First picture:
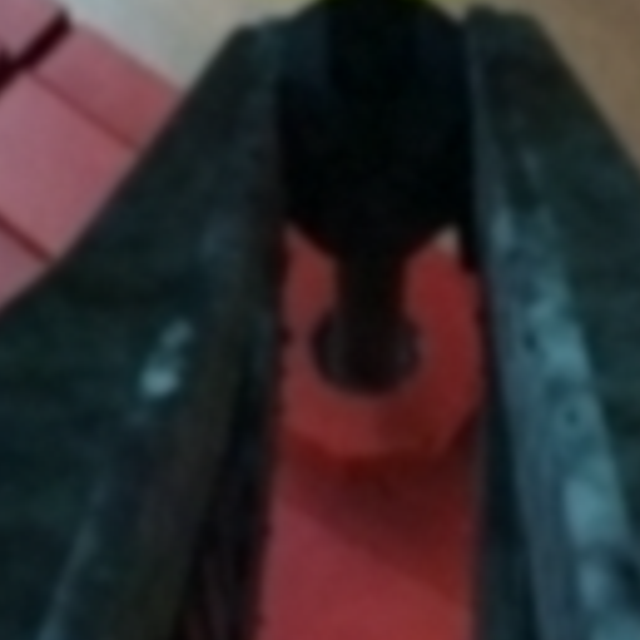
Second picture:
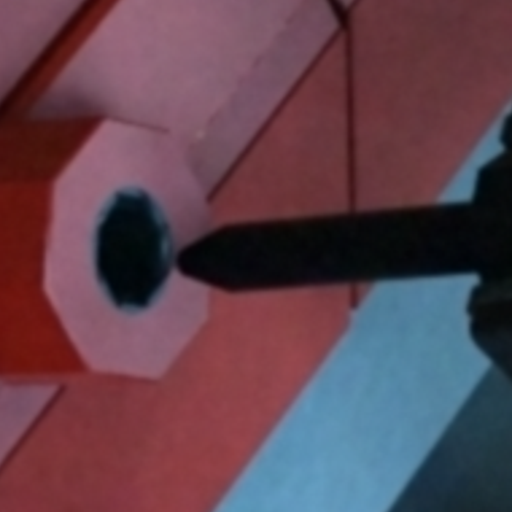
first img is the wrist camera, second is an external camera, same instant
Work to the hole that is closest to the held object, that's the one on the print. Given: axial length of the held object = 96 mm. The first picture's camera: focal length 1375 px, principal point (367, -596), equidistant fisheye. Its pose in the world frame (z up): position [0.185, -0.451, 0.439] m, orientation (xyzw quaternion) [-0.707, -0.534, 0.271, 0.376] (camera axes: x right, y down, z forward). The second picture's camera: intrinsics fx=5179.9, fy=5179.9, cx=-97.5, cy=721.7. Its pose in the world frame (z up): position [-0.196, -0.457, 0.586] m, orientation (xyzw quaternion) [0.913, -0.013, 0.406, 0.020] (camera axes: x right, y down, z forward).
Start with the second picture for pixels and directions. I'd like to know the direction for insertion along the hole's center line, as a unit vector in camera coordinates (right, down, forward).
[-0.74, -0.03, 0.67]

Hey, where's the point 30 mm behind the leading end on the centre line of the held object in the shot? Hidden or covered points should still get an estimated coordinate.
(436, 240)

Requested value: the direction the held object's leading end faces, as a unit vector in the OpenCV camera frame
[-0.64, -0.01, 0.77]

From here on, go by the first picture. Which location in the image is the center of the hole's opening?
(365, 346)

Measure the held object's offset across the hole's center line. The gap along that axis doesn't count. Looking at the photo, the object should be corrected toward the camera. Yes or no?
No

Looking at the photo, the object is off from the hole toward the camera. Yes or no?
Yes

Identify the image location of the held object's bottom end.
(369, 382)

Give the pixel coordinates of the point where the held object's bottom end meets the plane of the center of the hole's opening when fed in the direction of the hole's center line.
(368, 388)

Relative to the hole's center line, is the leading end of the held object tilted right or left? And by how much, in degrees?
Right, 1.4 deg

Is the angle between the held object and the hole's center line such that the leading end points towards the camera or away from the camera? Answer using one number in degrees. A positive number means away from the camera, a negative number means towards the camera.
-7.9

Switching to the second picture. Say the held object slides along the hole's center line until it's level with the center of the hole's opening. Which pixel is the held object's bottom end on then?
(164, 263)

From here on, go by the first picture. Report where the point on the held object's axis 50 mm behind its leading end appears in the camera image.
(371, 102)

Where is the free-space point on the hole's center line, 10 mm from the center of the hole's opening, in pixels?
(367, 317)

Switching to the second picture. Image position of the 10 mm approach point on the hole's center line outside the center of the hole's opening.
(223, 246)

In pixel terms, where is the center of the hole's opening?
(132, 250)

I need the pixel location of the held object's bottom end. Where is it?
(184, 262)

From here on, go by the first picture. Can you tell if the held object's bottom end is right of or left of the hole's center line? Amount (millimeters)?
Right, 0.6 mm

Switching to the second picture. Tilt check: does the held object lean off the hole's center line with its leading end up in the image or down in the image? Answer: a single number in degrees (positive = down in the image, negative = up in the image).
+1.8
